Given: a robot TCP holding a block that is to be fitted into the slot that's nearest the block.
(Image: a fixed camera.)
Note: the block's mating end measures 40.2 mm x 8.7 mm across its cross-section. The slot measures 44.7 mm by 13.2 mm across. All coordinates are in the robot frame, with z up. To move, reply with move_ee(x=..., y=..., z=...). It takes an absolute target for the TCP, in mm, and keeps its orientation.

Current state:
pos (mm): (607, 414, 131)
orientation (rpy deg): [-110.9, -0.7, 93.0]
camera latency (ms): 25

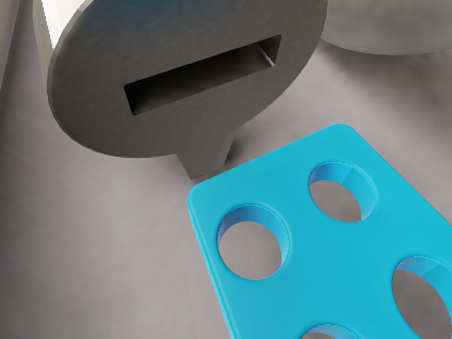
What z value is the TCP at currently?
131 mm
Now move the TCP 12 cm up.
move_ee(x=607, y=414, z=251)
